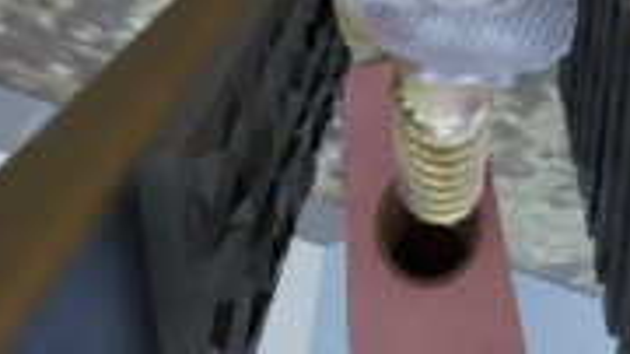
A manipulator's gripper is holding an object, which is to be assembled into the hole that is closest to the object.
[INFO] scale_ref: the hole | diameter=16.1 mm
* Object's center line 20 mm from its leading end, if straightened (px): (439, 116)
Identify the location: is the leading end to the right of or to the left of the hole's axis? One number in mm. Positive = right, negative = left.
2
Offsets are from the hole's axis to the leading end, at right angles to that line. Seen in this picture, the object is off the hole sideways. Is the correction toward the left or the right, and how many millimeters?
Toward the left, 2 mm
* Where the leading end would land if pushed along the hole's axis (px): (440, 233)
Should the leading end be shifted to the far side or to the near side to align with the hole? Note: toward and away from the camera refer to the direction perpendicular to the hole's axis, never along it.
Far side
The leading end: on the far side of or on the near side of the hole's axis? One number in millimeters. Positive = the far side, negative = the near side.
-2
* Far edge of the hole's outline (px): (427, 172)
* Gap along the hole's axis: 23 mm
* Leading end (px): (440, 180)
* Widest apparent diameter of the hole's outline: 106 px
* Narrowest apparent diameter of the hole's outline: 93 px
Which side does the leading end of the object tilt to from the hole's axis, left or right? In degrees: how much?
0°
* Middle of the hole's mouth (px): (428, 222)
